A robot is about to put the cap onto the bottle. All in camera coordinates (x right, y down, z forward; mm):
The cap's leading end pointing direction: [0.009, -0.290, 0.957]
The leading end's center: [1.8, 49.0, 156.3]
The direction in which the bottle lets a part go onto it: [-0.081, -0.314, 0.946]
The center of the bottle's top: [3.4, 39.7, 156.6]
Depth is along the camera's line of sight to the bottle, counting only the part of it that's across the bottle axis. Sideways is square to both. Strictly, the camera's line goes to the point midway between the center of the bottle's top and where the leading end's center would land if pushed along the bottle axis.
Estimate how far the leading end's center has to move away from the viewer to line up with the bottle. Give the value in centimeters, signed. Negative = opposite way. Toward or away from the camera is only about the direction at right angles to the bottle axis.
-0.84

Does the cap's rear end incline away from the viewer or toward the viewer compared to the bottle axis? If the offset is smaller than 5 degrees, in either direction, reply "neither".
neither

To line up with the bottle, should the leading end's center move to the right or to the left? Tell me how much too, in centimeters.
0.30 cm right

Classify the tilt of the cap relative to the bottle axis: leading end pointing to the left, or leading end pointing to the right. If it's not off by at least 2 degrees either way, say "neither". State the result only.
right
